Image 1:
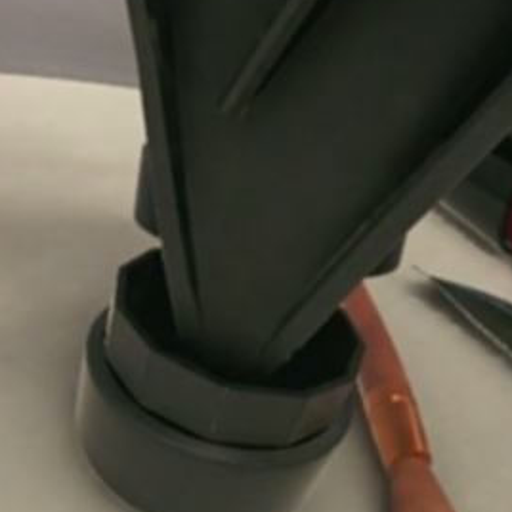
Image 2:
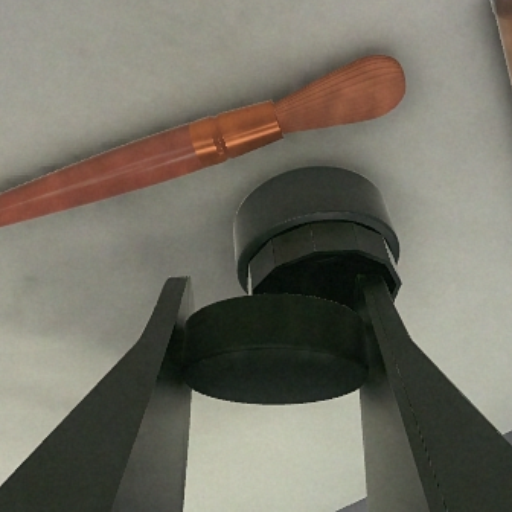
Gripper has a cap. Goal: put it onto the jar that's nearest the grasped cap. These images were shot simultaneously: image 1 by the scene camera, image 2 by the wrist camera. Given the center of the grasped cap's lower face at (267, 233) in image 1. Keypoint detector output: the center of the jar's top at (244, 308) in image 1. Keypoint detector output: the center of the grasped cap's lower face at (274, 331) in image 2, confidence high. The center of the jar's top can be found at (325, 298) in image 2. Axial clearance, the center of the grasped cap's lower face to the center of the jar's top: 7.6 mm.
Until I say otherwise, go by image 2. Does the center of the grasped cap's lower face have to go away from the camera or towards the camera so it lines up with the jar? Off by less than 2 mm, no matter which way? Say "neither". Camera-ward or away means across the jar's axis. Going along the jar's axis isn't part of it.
neither
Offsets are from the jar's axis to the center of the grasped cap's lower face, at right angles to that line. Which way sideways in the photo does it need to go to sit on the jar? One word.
right
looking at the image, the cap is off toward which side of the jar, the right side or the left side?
the left side
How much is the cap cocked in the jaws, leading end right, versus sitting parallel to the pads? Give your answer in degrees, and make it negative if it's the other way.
0
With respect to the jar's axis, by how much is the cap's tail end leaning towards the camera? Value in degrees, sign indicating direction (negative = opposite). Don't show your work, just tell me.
-8
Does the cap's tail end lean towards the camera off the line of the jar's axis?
no
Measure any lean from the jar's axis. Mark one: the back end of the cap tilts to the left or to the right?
left
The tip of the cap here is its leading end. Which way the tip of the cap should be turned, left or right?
It should be turned to the left.
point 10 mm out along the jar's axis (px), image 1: (264, 252)
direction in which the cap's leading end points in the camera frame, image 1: [-0.17, 0.93, 0.31]
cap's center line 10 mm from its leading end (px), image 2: (274, 368)
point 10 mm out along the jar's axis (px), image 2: (331, 329)
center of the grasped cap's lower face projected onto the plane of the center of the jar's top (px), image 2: (271, 307)
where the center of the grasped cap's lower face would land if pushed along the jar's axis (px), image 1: (254, 270)
